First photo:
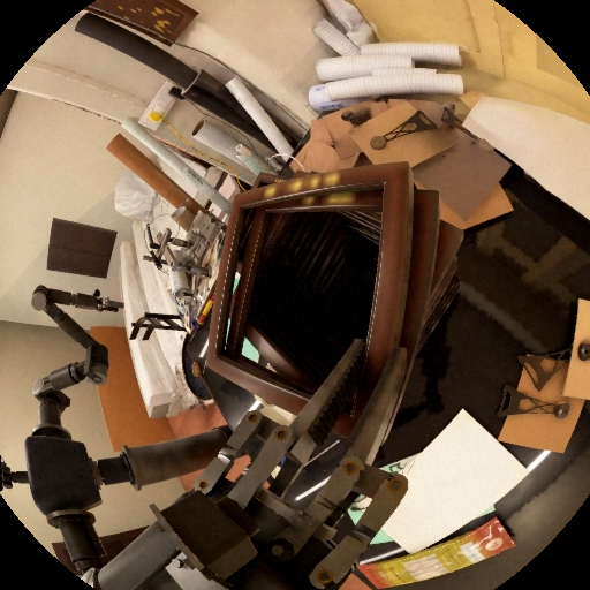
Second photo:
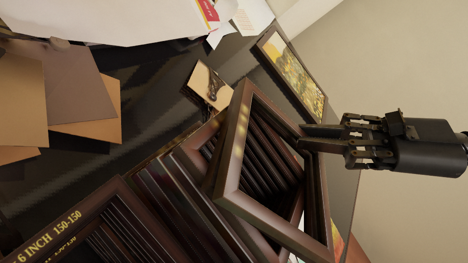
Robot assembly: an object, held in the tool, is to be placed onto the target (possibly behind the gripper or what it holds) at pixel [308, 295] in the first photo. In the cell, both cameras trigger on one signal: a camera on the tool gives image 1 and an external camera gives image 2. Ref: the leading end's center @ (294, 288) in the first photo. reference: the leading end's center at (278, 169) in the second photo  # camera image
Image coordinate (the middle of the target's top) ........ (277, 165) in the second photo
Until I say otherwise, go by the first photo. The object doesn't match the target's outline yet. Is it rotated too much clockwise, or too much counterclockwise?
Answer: It's rotated too much counterclockwise.
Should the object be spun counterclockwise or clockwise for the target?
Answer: Clockwise
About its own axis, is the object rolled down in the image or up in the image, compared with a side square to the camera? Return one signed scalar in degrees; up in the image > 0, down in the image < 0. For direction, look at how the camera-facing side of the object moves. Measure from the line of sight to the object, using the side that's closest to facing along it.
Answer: 5
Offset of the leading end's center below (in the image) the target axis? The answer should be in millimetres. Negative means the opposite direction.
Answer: -3
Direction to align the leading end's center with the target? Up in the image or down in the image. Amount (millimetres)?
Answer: down, 3 mm
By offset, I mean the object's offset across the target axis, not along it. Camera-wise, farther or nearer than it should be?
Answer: Farther
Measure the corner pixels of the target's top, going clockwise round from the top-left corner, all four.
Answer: (259, 197), (439, 189), (380, 447), (222, 362)
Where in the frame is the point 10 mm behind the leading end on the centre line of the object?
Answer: (286, 286)
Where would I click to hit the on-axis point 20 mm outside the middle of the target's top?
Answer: (292, 292)
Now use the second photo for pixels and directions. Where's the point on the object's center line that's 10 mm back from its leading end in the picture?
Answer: (285, 167)
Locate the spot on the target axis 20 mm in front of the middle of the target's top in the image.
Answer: (290, 160)
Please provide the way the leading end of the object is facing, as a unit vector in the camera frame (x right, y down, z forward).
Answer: [-0.70, 0.41, 0.59]
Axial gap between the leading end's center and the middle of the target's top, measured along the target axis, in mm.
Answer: 5 mm
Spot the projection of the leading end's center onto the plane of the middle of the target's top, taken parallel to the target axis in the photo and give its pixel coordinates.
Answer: (275, 171)
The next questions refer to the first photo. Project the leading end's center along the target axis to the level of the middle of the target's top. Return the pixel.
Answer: (298, 289)
